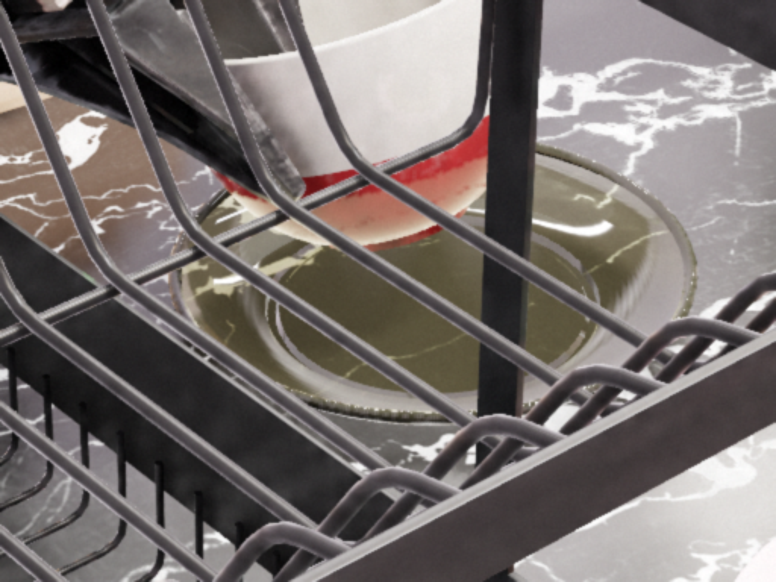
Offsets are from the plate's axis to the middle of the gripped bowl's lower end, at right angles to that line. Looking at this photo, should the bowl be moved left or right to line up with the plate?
It should be moved right.
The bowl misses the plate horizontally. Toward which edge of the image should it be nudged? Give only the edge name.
right
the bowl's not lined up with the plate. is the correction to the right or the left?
to the right
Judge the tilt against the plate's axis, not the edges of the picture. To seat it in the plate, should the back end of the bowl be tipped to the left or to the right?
right
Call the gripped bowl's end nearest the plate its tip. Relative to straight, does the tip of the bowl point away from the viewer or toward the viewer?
toward
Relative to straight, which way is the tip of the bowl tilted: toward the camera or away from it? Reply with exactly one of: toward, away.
toward
